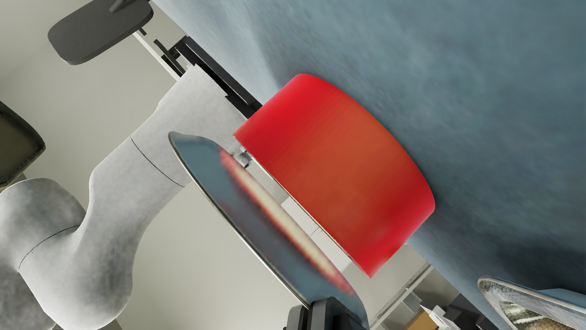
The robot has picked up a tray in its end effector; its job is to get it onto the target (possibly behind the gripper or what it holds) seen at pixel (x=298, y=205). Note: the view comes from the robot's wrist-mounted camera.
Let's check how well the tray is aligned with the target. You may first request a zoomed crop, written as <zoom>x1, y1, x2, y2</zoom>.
<zoom>130, 10, 450, 330</zoom>
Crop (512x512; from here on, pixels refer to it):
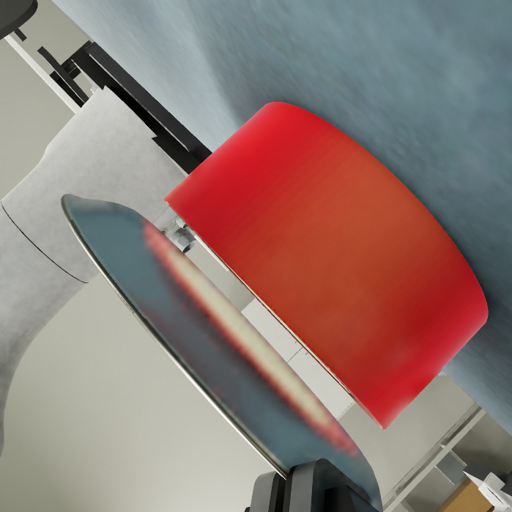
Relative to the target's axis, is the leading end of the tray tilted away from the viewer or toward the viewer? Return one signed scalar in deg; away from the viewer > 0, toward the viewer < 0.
-1
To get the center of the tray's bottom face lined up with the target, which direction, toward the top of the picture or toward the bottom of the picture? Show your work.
Leading end at (252, 333), target at (269, 312)
Gap along the axis ≈ 8.6 mm
Pushed straight on, it lands at (272, 314)
Its miss has a component of 3.0 px toward the bottom of the picture
Scale that way ≈ 3.08 px/mm
Offset = 3.0 / 3.08 = 1.0 mm
Final answer: up
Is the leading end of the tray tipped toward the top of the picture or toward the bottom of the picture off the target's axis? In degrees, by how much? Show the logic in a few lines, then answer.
Leading end at (252, 333)
10 mm back along its center line: (229, 354)
If it were straight, that would be at (229, 355)
The difference has a component of 0.5 px toward the top of the picture
At about 3.16 px/mm, that's 0.5 / 3.16 = 0.2 mm
Its tail end leans asin(0.2 / 10) = 1° that way, so its leading end points toward the bottom of the picture
Final answer: down, 1°
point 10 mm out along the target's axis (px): (248, 333)
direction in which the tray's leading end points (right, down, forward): [0.73, -0.68, 0.06]
